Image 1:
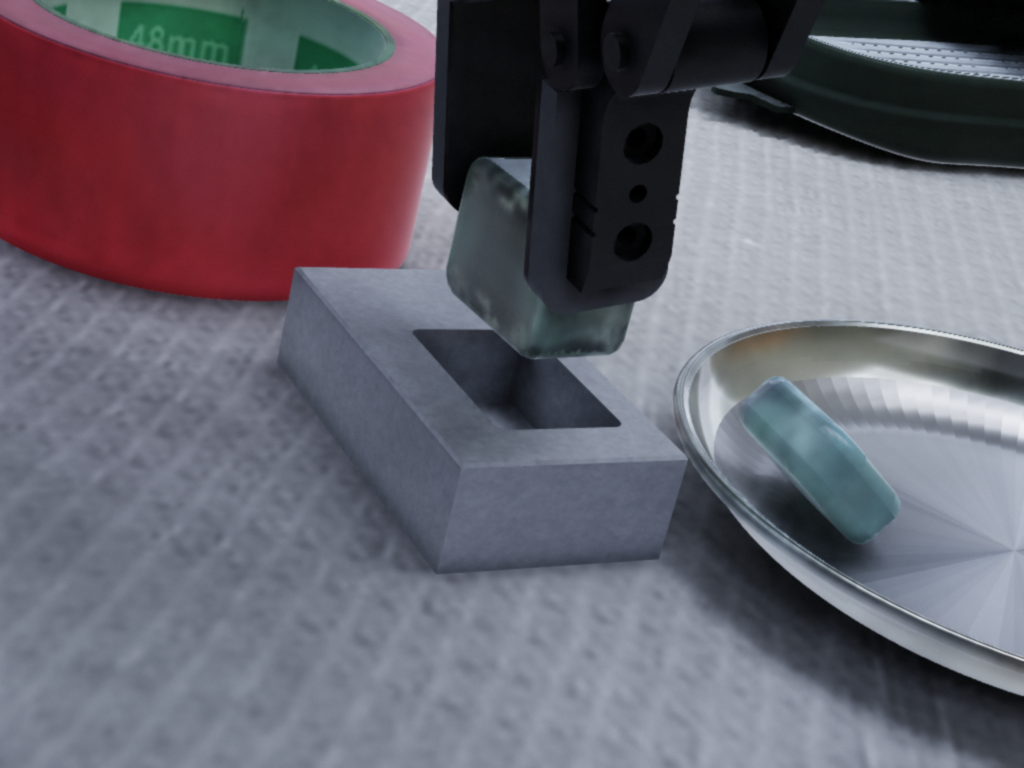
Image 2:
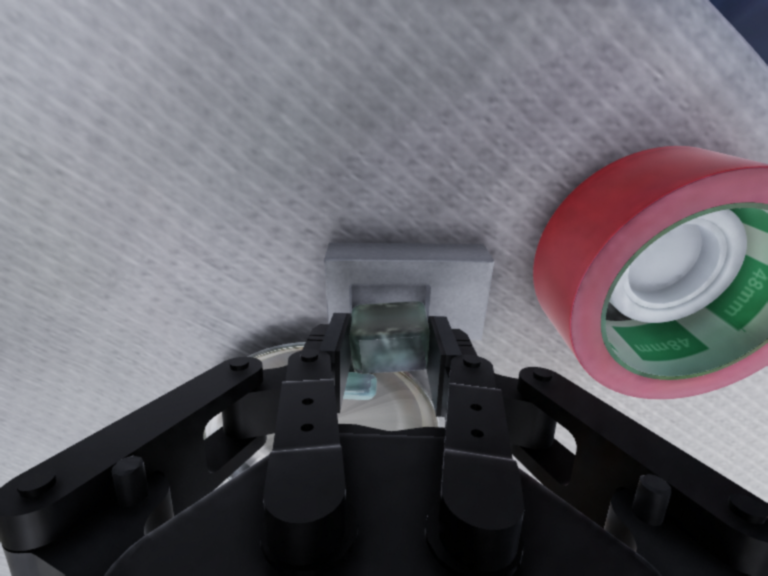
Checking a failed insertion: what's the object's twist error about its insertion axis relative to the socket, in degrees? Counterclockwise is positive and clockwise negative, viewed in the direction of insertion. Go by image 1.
5°
